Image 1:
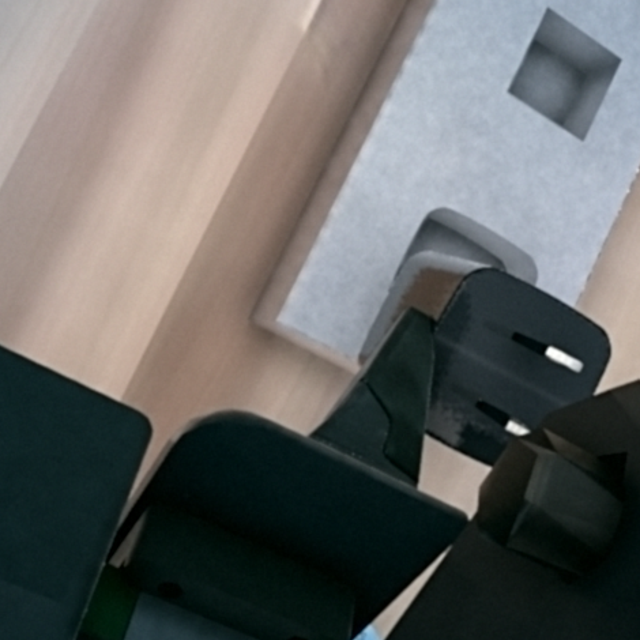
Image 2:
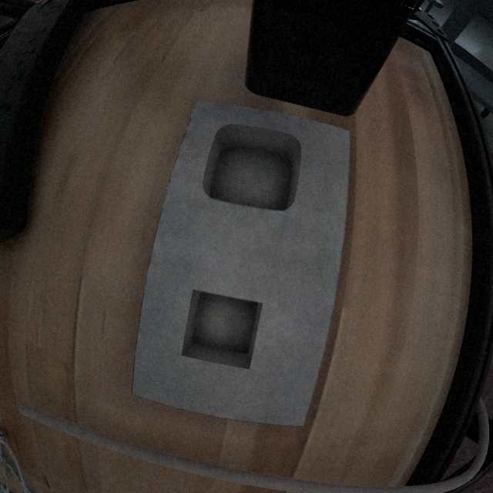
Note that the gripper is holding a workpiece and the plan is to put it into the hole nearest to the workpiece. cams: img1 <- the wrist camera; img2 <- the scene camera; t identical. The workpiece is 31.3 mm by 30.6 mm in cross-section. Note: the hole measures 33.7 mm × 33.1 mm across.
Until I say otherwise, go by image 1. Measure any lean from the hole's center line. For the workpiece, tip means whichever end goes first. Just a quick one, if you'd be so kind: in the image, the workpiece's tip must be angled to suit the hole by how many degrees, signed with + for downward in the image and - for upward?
+7°
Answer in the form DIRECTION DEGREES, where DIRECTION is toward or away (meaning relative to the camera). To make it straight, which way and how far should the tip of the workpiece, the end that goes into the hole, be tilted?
toward 5
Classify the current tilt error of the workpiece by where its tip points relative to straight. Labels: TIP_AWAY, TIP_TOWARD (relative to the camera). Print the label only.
TIP_AWAY
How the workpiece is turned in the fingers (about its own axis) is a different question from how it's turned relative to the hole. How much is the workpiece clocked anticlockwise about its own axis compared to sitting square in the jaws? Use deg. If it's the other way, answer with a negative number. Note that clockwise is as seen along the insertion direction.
1
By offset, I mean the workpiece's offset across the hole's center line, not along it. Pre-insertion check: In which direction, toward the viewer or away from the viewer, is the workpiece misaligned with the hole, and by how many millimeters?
Toward the viewer, 16.1 mm
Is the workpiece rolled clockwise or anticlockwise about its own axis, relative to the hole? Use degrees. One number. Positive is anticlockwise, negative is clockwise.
0
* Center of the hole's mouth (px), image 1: (462, 291)
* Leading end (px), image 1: (446, 341)
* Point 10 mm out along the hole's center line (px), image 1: (479, 291)
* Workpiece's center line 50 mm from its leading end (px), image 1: (536, 391)
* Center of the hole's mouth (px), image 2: (253, 163)
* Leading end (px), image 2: (302, 76)
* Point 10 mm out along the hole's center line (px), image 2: (255, 149)
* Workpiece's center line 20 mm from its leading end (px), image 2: (320, 17)
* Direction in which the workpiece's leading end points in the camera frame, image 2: [-0.08, 0.28, 0.96]
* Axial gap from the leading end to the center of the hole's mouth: 30.4 mm
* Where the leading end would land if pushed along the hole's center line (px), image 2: (285, 131)
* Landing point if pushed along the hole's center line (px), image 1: (397, 337)
